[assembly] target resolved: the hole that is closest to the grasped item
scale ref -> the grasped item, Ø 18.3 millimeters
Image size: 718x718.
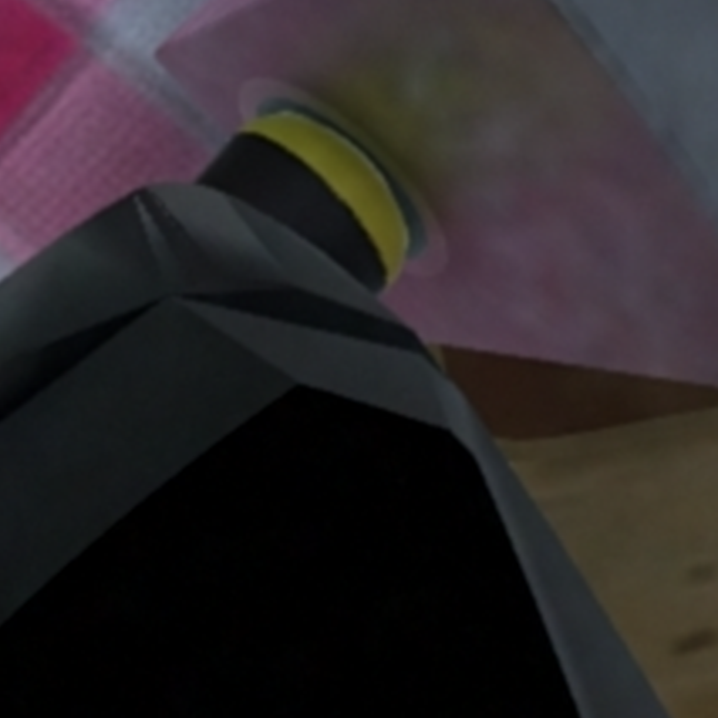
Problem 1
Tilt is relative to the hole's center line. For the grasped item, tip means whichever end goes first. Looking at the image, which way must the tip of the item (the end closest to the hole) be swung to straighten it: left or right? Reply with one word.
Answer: left
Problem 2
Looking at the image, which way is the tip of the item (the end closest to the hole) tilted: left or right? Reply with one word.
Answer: right
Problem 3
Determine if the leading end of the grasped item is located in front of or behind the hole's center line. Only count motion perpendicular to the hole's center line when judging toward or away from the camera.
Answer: in front
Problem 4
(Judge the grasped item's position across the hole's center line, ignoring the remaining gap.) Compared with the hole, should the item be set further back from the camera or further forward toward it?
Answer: Further back
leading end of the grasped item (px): [350, 173]
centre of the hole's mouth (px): [340, 179]
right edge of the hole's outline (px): [421, 256]
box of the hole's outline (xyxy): [256, 96, 428, 258]
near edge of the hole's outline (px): [367, 149]
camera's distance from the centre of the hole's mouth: 11.3 cm
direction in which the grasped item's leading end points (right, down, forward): [0.73, -0.67, 0.11]
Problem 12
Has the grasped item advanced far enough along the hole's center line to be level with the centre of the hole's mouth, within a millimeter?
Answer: yes
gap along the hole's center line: 0 mm
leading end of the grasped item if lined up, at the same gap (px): [337, 182]
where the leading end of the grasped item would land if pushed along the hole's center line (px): [353, 170]
